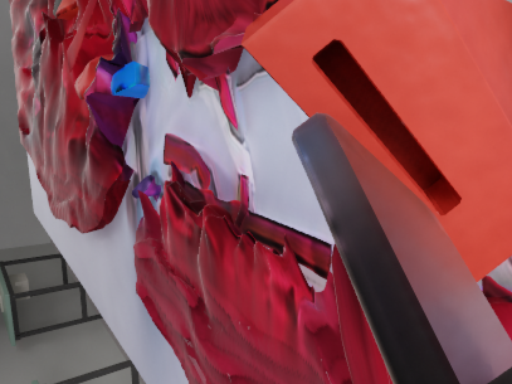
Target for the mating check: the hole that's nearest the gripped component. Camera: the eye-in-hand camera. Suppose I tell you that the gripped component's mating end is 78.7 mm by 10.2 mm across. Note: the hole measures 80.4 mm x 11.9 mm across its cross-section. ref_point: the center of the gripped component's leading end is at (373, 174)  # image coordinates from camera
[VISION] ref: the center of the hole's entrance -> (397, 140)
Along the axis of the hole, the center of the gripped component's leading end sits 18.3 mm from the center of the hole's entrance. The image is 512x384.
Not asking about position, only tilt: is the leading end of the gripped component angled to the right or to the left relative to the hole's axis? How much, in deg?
10° left

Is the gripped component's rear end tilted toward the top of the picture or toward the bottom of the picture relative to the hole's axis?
down

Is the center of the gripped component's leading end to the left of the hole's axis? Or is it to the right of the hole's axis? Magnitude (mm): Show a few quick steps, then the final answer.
Leading end at (373, 174), hole at (397, 140)
Gap along the axis ≈ 18.3 mm
Pushed straight in, it lands at (363, 153)
Its miss has a component of 35.1 px to the left
Scale that way ≈ 2.72 px/mm
Offset = 35.1 / 2.72 = 12.9 mm
=> 12.9 mm left

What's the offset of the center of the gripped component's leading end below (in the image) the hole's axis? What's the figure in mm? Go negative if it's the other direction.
3.3

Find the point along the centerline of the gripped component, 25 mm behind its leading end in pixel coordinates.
(406, 233)

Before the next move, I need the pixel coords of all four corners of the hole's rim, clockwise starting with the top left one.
(308, 60), (337, 35), (463, 200), (441, 217)

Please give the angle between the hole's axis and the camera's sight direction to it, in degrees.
25

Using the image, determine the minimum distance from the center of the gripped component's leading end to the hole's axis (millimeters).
13.3
